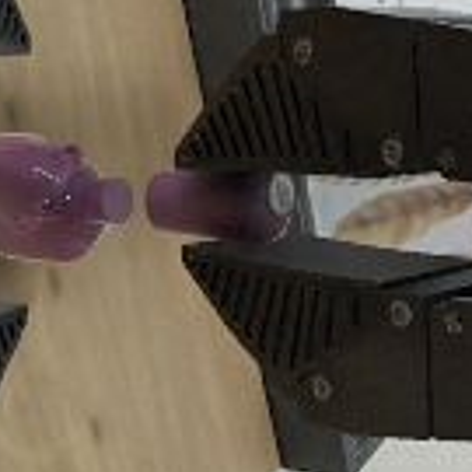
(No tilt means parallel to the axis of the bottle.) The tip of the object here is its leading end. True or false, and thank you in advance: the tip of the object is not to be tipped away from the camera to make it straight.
True
